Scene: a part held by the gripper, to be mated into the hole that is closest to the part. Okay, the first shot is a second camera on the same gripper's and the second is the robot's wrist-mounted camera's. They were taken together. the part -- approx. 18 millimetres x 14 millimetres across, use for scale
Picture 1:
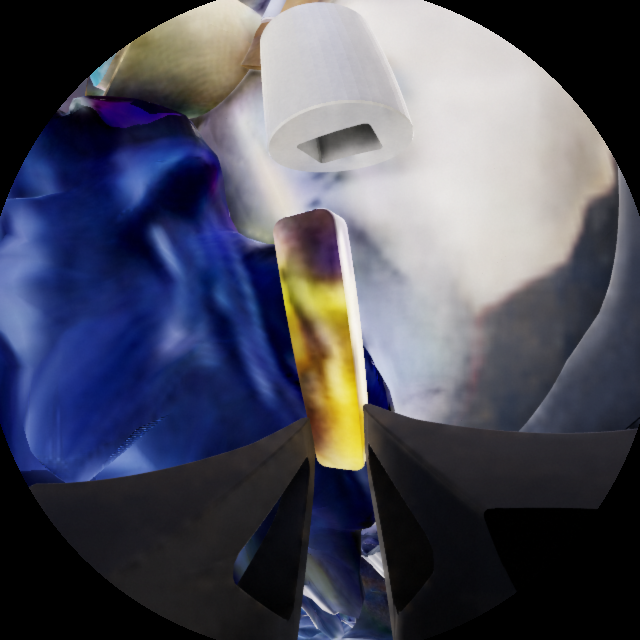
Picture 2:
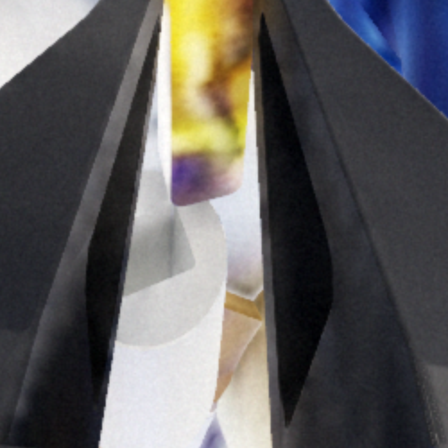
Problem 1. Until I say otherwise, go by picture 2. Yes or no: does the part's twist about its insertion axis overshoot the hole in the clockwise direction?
Yes

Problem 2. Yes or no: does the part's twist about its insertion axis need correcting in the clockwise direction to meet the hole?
No

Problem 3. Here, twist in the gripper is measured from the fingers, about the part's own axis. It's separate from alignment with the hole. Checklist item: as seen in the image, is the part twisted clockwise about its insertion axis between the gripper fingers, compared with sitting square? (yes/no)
No

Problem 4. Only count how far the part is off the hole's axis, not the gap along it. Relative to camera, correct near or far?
Near

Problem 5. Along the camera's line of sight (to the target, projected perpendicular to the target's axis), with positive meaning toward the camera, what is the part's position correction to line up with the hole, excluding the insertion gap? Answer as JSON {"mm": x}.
{"mm": 6.4}

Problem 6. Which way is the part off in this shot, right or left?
It's off to the right.

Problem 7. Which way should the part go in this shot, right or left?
It should go left.

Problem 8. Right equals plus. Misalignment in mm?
11.9 mm
